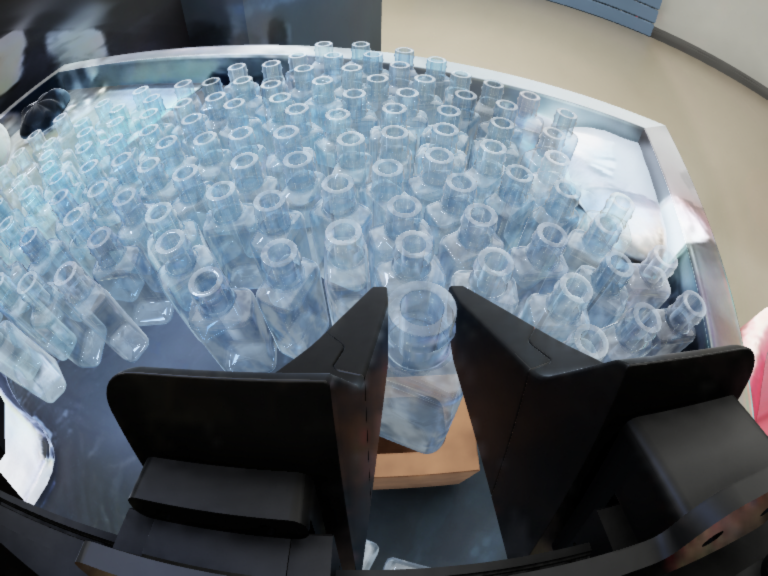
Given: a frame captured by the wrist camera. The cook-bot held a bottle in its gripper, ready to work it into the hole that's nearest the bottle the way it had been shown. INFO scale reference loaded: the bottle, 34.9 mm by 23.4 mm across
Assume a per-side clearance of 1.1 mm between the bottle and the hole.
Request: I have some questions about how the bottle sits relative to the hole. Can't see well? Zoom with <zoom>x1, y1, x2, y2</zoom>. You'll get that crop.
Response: <zoom>250, 310, 500, 560</zoom>
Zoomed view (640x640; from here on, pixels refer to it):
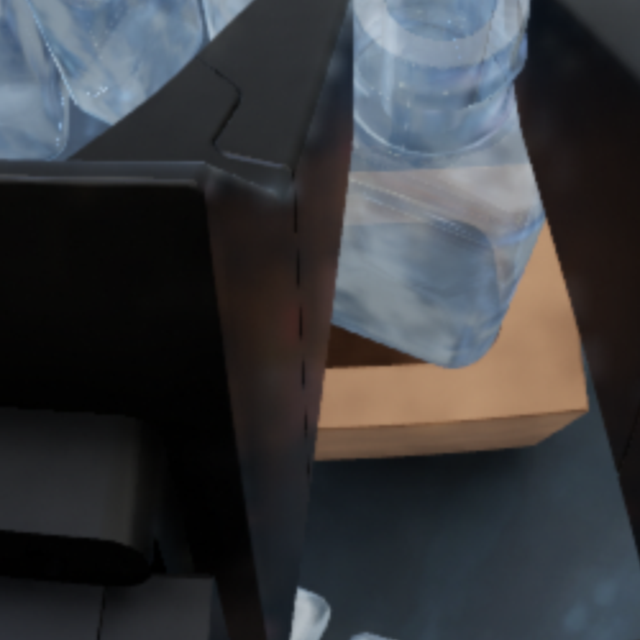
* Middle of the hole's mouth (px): (390, 293)
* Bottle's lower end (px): (402, 285)
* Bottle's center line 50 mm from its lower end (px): (421, 144)
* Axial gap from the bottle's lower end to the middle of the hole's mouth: 5.2 mm
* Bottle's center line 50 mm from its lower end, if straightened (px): (432, 173)
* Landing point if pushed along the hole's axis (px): (400, 293)
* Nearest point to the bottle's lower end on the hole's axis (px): (392, 284)
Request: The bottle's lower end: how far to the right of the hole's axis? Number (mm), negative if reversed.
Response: 1.6
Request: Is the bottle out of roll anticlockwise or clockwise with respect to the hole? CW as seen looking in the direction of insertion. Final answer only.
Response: Clockwise
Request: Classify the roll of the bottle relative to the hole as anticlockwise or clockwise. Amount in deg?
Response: Clockwise, 27°
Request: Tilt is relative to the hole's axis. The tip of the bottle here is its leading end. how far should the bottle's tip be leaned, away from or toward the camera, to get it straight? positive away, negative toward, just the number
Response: +4°
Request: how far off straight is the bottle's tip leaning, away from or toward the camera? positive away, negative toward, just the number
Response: -4°
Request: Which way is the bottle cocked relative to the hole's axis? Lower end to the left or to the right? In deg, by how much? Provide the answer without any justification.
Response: Right, 2°
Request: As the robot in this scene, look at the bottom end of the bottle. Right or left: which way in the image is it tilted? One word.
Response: right
